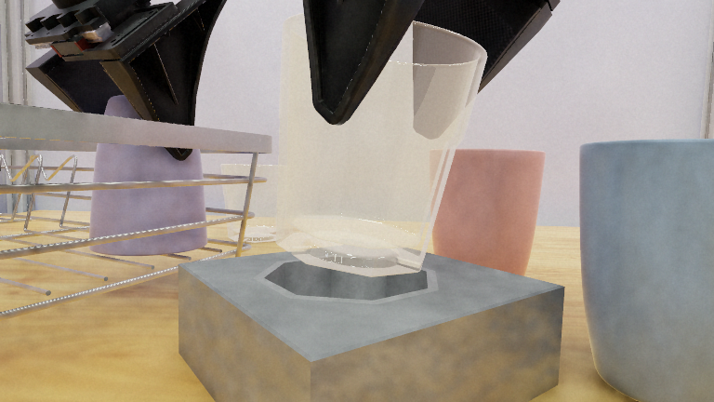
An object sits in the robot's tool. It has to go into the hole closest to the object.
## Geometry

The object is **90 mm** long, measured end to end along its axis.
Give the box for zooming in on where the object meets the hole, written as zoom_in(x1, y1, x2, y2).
zoom_in(70, 0, 450, 380)
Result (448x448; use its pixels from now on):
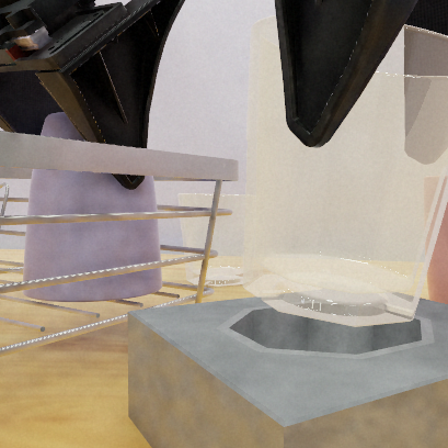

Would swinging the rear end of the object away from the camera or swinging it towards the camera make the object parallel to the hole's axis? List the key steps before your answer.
If it were straight, the object would be seen about 79° from end-on
It's seen about 74° from end-on
Its rear end leans 79 - 74 = 5° towards the camera, so its leading end points away from the camera
Answer: Away

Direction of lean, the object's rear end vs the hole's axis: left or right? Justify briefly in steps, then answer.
Leading end at (331, 295)
50 mm back along its center line: (352, 164)
If it were straight, that would be at (334, 163)
The difference has a component of 17.5 px right
At about 2.71 px/mm, that's 17.5 / 2.71 = 6.5 mm
Its rear end leans asin(6.5 / 50) = 7° that way, so its leading end points left
Answer: Right
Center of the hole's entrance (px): (329, 323)
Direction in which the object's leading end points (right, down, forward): [-0.16, 0.98, 0.16]
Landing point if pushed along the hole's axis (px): (330, 323)
